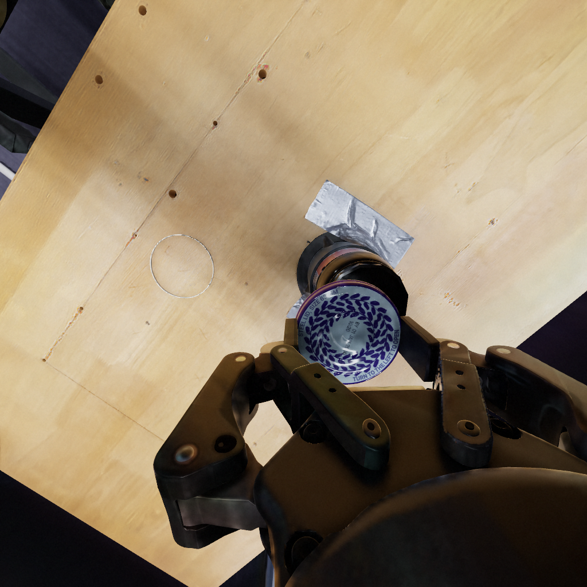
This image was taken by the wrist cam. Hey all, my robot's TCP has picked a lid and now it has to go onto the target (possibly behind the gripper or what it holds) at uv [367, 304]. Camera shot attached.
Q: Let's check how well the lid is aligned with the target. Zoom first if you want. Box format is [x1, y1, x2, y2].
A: [230, 200, 440, 410]
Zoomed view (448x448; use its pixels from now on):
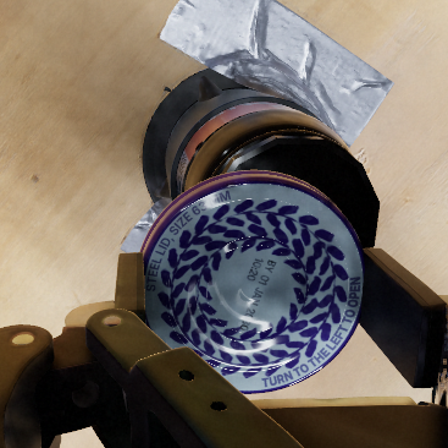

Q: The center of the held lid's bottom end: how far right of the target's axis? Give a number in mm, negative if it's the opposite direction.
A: -19.6

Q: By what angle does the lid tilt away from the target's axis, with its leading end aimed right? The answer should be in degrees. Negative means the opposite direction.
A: -2

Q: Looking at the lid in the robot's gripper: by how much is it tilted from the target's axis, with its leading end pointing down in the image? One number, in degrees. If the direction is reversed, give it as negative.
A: 1

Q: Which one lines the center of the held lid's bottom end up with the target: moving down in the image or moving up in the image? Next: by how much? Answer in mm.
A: up, 9.6 mm

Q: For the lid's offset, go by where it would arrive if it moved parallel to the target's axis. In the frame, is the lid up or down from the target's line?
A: It's down from the line in the frame.
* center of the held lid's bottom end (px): (247, 281)
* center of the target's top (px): (292, 222)
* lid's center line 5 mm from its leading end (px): (251, 287)
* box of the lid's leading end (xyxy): [135, 170, 360, 382]
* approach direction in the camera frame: [0.03, -0.25, 0.97]
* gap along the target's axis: 29.1 mm
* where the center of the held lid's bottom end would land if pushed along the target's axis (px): (233, 248)
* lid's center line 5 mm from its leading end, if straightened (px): (250, 287)
